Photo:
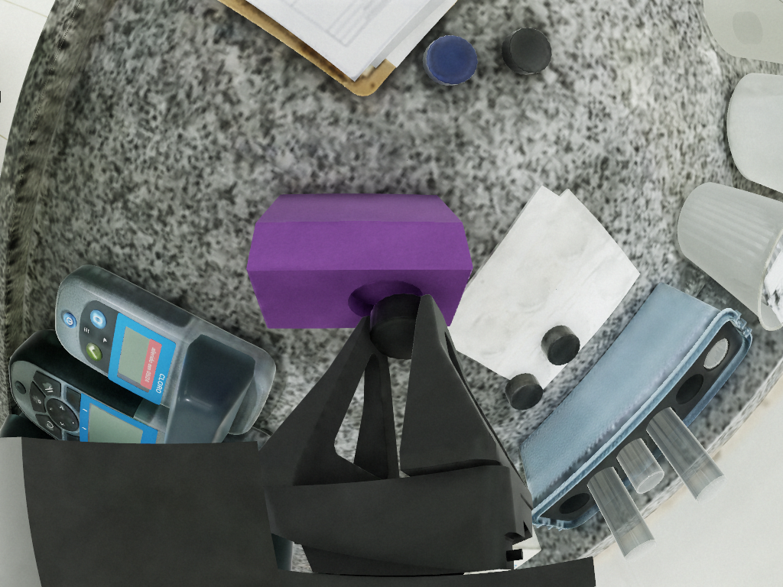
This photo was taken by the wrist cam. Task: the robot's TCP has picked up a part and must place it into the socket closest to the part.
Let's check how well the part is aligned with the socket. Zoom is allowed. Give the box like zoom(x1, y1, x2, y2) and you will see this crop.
zoom(310, 190, 530, 410)
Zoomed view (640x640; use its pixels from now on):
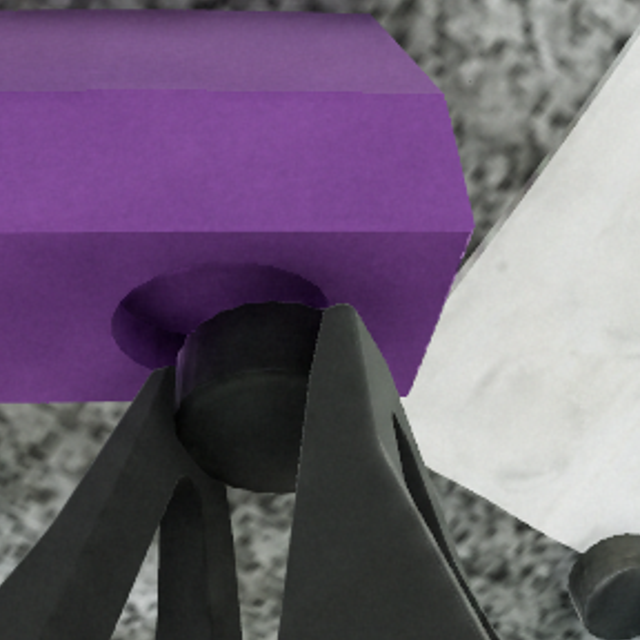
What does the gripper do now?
Swing the part's tail end 5° right and 12° away from the camera, pivoting on its leading end. Move the part 7 mm left and 1 mm away from the camera. Then guide it straight in.
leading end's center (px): x=276, y=366
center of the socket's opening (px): x=222, y=325
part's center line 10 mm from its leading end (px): x=275, y=422
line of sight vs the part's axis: 47°
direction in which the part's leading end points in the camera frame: [0.04, -0.69, 0.72]
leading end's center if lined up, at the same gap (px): x=225, y=375
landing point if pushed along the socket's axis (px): x=272, y=316
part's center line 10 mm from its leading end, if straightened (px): x=282, y=430
